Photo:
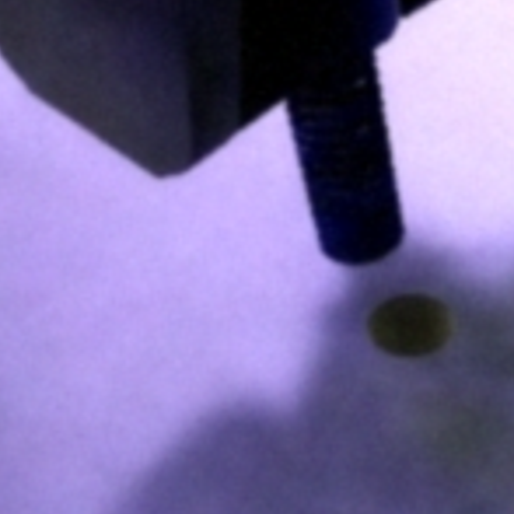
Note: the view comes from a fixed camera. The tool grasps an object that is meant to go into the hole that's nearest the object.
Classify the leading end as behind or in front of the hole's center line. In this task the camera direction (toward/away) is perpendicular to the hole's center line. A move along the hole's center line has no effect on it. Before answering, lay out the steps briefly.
Leading end at (362, 241), hole at (411, 323)
Gap along the axis ≈ 9.2 mm
Pushed straight in, it lands at (373, 312)
Its miss has a component of 15.8 px away from the viewer
Scale that way ≈ 6.71 px/mm
Offset = 15.8 / 6.71 = 2.4 mm
Answer: behind

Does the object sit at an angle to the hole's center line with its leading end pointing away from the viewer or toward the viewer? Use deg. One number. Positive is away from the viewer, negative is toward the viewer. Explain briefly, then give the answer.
If it were straight, the object would be seen about 52° from end-on
It's seen about 55° from end-on
Its back end leans 55 - 52 = 3° away from the viewer, so its leading end points toward the viewer
Answer: -3

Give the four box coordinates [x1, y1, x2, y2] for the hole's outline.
[367, 294, 455, 355]

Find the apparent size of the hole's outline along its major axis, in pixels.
88 px

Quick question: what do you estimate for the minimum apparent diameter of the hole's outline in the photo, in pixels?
61 px

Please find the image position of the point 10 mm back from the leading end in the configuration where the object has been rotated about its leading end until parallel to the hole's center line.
(349, 149)
